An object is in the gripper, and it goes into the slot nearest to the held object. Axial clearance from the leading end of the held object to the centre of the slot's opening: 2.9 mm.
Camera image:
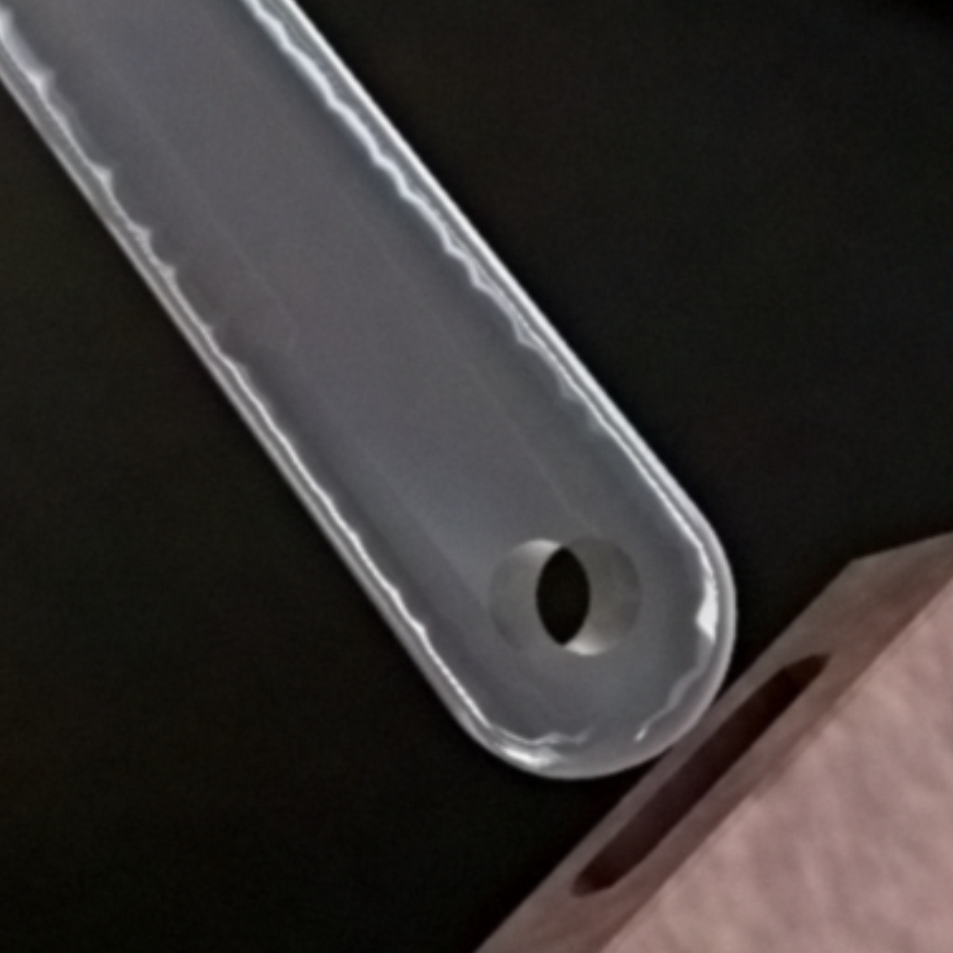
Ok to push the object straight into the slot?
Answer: No. Tilt the object's rear end 3° to the left and 8° further from the camera, pivoting on its leading end. Turn it 3° anticlockwise, as seen from its rear end. Then push it straight in.
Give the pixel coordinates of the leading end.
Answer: (672, 737)
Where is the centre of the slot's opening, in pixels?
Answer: (699, 773)
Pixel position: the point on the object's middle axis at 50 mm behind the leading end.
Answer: (217, 147)
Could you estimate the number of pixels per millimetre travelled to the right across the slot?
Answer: 15.0
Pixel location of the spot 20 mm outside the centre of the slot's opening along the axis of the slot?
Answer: (498, 542)
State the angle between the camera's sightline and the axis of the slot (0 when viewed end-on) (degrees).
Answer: 76°
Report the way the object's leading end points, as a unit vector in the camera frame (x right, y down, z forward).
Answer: [0.61, 0.79, 0.04]
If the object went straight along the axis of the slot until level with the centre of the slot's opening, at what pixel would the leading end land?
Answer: (701, 771)
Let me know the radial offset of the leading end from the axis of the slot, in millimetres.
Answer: 0.2 mm
